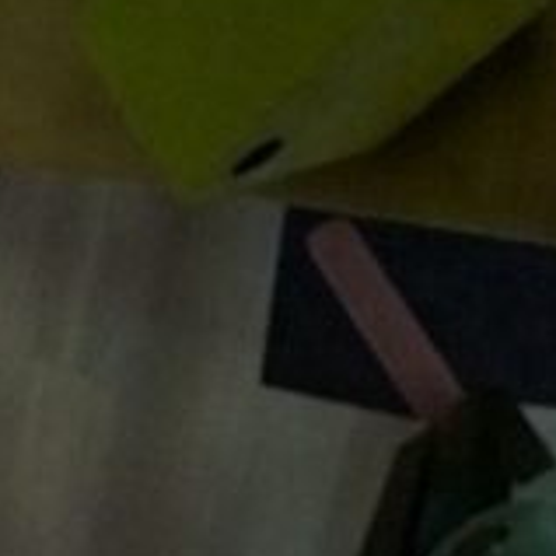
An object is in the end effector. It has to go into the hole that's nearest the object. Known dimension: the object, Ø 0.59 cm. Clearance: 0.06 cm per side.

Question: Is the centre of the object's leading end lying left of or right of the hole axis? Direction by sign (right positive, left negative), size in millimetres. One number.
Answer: 2.0

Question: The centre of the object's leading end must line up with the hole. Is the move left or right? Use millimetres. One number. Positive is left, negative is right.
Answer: 2.0

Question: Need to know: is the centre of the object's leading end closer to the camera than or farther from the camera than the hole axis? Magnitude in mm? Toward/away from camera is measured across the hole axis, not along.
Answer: 0.2 mm farther

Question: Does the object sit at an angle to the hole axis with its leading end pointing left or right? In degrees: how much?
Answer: 0 deg

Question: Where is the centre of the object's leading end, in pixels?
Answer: (323, 226)

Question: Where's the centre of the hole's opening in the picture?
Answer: (257, 157)

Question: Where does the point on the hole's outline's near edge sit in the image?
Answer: (252, 151)

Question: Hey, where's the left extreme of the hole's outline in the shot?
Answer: (232, 174)

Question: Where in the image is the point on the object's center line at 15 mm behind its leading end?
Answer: (392, 330)

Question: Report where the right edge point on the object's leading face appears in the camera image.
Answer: (343, 213)

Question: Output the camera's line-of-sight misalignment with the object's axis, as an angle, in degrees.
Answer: 81

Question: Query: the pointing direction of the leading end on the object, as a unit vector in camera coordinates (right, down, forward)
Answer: [-0.55, -0.83, 0.07]

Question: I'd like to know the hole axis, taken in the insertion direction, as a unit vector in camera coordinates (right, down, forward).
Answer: [-0.56, -0.83, 0.05]

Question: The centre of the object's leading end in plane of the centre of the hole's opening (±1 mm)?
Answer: no

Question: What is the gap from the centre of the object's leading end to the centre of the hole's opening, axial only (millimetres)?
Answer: 11.6

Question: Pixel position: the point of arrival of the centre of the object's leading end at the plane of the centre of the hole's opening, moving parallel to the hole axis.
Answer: (270, 149)

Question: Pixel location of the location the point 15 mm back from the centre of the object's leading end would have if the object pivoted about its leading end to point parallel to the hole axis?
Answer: (392, 330)
